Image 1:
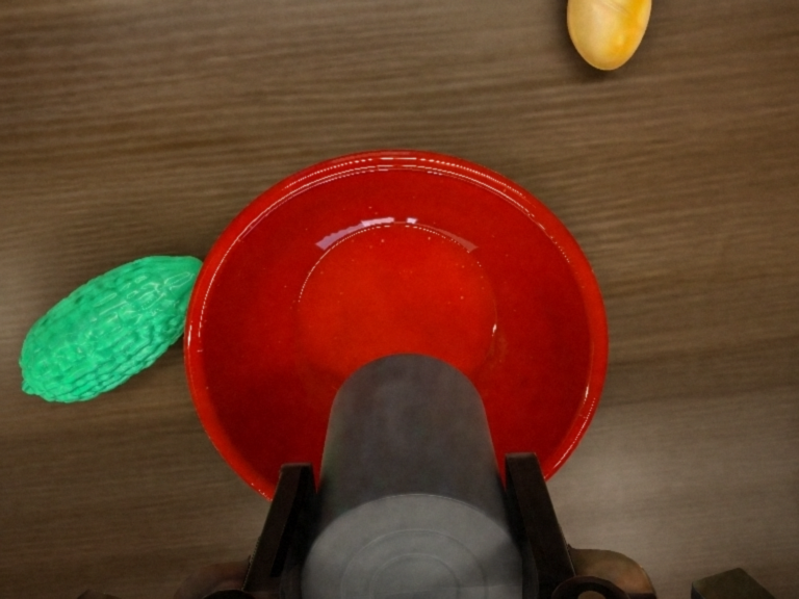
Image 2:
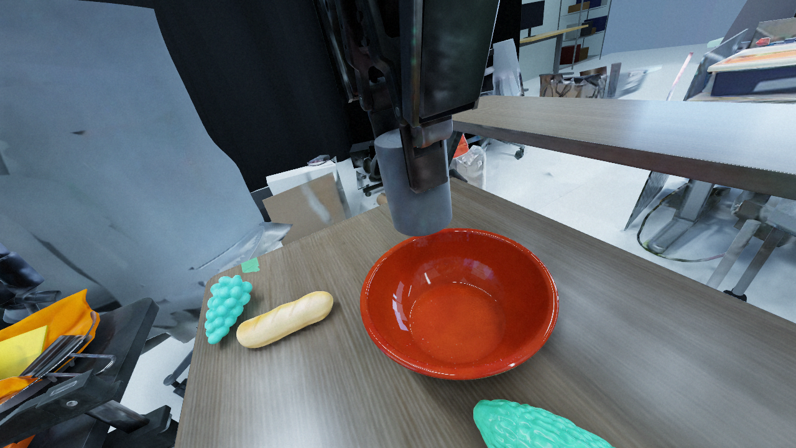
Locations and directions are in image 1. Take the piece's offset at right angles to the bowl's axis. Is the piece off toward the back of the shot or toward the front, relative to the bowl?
Toward the front

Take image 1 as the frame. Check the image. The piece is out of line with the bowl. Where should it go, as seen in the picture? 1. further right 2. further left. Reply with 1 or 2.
2

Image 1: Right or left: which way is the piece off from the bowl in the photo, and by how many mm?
Right, 3.3 mm
